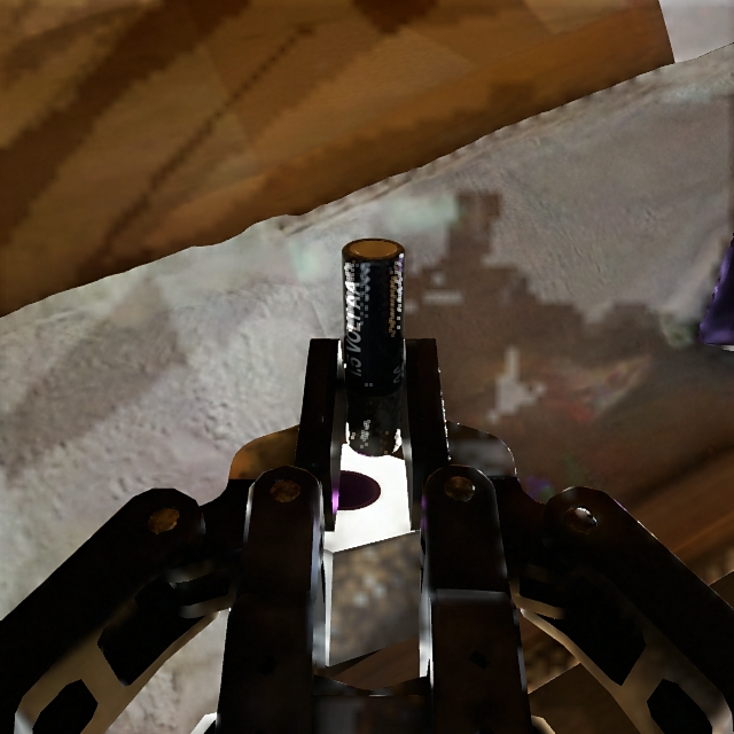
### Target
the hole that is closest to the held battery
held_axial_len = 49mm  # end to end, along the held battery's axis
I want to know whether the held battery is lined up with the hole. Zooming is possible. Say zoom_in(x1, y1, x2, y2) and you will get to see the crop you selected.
zoom_in(120, 190, 520, 590)
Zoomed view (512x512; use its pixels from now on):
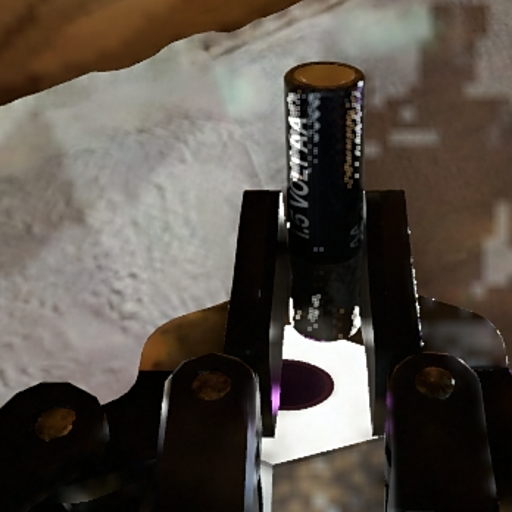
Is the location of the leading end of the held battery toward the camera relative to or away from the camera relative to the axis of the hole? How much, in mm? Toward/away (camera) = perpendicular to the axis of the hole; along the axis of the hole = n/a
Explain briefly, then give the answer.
Leading end at [325, 325], hole at [286, 383]
Gap along the axis ≈ 11.7 mm
Pushed straight in, it lands at [322, 381]
Its miss has a component of 4.3 px away from the camera
Scale that way ≈ 2.66 px/mm
Offset = 4.3 / 2.66 = 1.6 mm
Final answer: away, 1.6 mm
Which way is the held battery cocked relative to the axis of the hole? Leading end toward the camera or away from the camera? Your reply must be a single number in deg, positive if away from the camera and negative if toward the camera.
11
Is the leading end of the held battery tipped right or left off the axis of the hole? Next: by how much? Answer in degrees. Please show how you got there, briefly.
Leading end at [325, 325]
30 mm back along its center line: [330, 182]
If it were straight, that would be at [334, 171]
The difference has a component of 3.9 px left
At about 5.81 px/mm, that's 3.9 / 5.81 = 0.7 mm
Its rear end leans asin(0.7 / 30) = 1° that way, so its leading end points right
Final answer: right, 1°
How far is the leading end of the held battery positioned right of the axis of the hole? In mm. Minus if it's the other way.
6.8
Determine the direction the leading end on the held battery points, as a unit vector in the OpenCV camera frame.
[-0.02, 0.87, 0.50]
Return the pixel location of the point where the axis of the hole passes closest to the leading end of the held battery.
[288, 328]
